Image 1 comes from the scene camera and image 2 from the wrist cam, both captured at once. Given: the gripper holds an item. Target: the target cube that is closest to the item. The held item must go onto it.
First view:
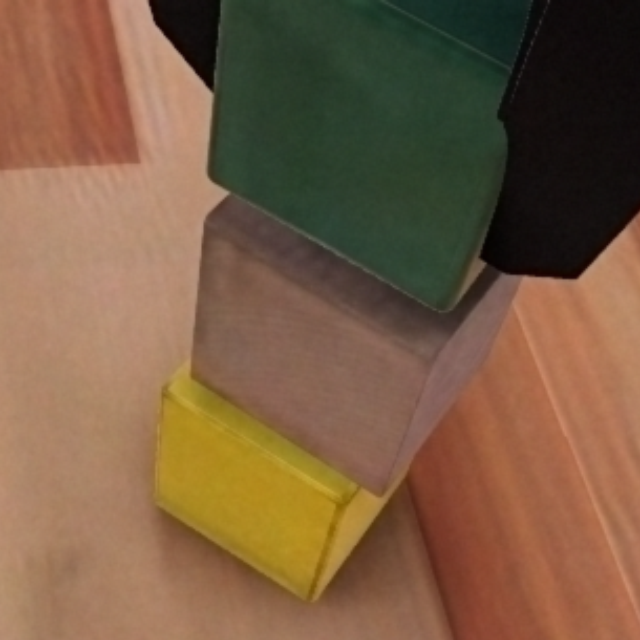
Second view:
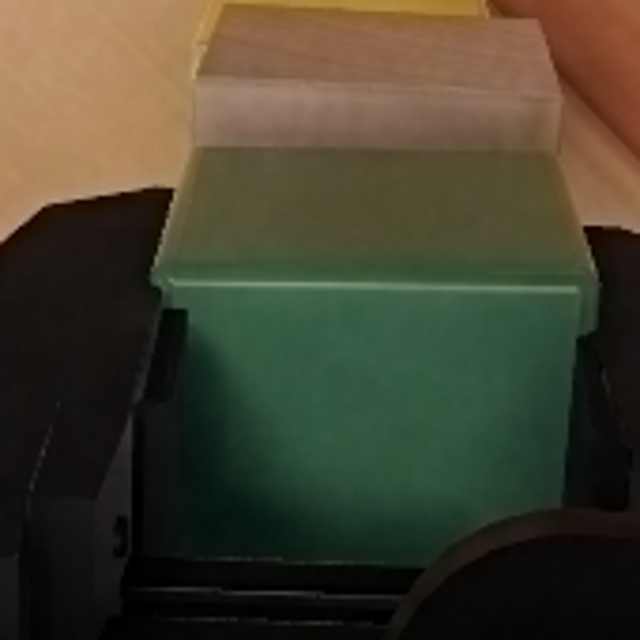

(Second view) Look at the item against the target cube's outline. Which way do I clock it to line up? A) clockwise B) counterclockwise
A
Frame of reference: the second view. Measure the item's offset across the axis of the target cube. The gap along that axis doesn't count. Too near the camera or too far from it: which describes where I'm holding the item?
Too far from it.
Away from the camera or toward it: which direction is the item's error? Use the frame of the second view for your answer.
Away from the camera.
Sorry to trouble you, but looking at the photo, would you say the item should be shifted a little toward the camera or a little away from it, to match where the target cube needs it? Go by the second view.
toward
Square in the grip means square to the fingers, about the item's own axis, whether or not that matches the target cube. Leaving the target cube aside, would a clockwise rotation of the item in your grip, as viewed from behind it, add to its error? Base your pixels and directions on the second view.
No
